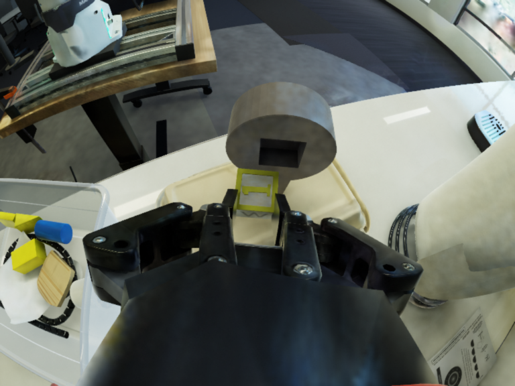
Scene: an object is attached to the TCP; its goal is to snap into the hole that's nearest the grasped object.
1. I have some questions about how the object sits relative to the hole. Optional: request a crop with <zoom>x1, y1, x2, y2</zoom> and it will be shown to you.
<zoom>200, 90, 360, 250</zoom>
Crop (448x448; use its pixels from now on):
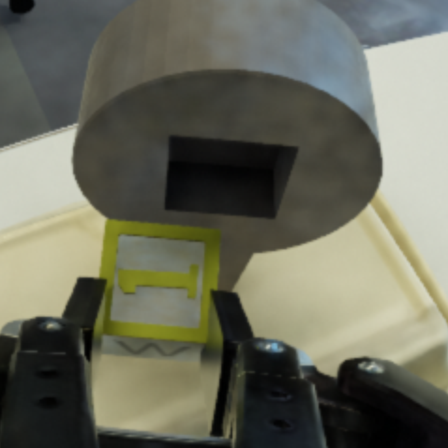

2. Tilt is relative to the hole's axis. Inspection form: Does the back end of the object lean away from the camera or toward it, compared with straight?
The back end leans 11° away from the camera.

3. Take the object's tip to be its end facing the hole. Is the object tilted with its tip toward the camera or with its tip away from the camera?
It's tilted 11° with its tip toward the camera.

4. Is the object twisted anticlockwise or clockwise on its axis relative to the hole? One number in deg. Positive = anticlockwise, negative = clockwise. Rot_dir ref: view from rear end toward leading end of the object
-1

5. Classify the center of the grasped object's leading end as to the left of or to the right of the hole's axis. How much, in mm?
16.6 mm left

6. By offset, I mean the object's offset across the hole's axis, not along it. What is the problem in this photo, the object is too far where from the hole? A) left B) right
A

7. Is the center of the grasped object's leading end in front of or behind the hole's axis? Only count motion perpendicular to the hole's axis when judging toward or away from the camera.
Behind

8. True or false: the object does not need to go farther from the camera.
True

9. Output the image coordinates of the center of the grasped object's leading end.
(161, 243)

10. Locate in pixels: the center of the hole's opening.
(227, 180)

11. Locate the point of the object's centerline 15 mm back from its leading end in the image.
(156, 297)

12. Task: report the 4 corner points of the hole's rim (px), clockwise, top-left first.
(169, 135), (299, 147), (275, 219), (164, 210)

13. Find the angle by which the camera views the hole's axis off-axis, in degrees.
55

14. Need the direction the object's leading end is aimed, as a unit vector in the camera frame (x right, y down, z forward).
[0.08, -0.96, 0.26]

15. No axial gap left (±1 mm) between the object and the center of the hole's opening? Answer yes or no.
No

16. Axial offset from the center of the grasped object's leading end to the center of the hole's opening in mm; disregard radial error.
11.8 mm

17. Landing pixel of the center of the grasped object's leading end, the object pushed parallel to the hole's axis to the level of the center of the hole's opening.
(164, 207)
